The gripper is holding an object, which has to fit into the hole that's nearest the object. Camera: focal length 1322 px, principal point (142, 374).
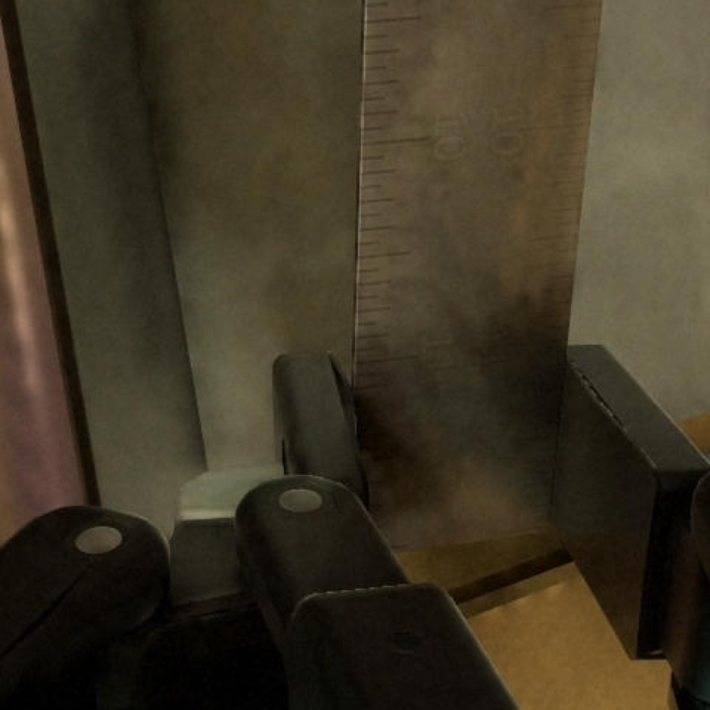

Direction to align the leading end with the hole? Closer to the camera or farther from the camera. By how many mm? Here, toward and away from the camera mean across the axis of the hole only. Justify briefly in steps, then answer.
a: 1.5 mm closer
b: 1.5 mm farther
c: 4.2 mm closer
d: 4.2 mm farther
Leading end at (448, 543), hole at (528, 569)
Gap along the axis ≈ 9.0 mm
Pushed straight in, it lands at (463, 602)
Its miss has a component of 19.7 px closer to the camera
Scale that way ≈ 4.69 px/mm
Offset = 19.7 / 4.69 = 4.2 mm
Final answer: d
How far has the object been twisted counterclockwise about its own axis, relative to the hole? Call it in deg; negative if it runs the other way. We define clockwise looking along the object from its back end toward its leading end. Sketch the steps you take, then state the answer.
Across its leading end, its midline runs from (347, 557) to (546, 530)
Matched to the hole, that would run from (347, 557) to (546, 530)
So it's rolled about 0°
Final answer: 0
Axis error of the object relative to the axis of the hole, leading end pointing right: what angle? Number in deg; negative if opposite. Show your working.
Leading end at (448, 543)
50 mm back along its center line: (474, 148)
If it were straight, that would be at (349, 167)
The difference has a component of 125.9 px right
At about 9.49 px/mm, that's 125.9 / 9.49 = 13.3 mm
Its back end leans asin(13.3 / 50) = 15° that way, so its leading end points left
Final answer: -15
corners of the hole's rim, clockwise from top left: (421, 601), (624, 524), (638, 536), (430, 615)
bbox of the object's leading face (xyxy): [345, 528, 548, 560]
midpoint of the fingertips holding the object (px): (439, 418)
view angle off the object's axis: 58°
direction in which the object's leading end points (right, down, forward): [0.04, 0.91, 0.42]
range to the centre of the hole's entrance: 17.8 cm
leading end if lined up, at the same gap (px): (515, 510)
